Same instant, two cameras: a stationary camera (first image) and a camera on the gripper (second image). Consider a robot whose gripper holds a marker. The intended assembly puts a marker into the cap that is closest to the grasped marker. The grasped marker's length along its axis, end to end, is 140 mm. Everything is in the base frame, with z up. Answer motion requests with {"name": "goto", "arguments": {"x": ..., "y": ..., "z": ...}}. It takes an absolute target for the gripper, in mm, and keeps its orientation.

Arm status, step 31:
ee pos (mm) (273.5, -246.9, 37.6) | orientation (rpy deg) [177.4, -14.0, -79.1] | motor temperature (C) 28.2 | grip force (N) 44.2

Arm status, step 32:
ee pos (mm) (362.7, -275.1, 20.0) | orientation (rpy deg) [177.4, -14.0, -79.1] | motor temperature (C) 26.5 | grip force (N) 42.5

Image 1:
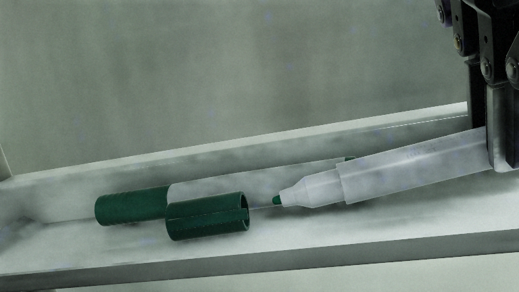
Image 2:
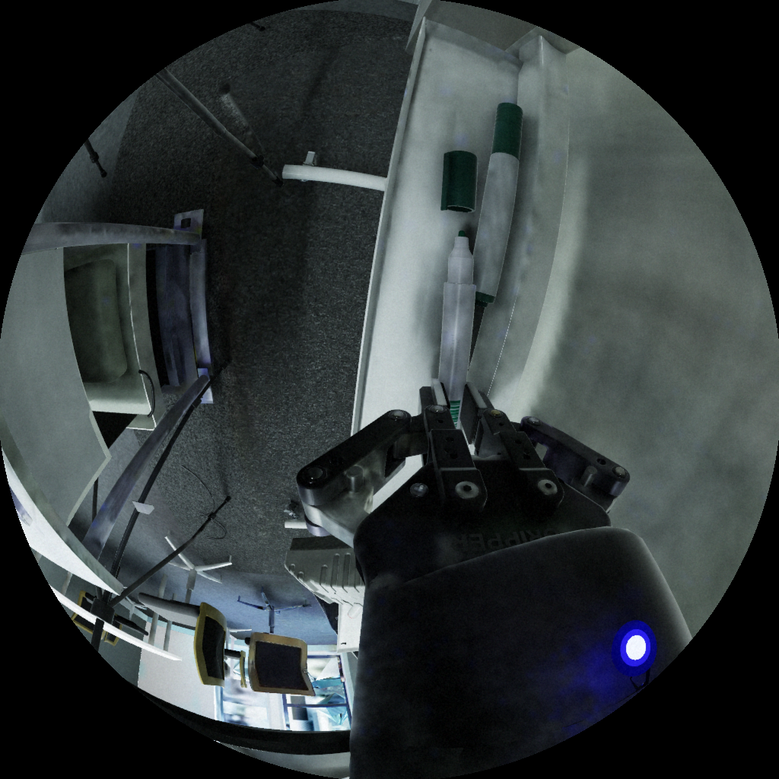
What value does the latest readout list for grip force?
42.5 N
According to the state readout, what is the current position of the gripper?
(362.7, -275.1, 20.0)
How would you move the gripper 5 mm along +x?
{"name": "goto", "arguments": {"x": 367.7, "y": -275.1, "z": 20.0}}
